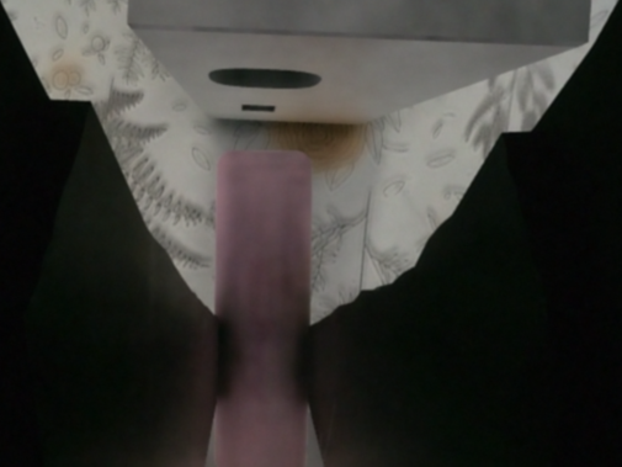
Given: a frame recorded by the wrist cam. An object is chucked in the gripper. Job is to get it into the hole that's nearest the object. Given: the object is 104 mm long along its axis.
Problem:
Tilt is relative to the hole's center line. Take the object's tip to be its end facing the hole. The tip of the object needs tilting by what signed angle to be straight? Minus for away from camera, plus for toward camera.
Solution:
-4°
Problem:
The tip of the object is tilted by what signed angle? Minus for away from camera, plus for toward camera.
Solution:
+4°
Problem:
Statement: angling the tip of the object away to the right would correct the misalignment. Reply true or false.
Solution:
true
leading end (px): (264,150)
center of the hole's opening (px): (264,79)
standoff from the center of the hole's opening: 17.2 mm
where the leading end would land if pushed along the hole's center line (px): (267,78)
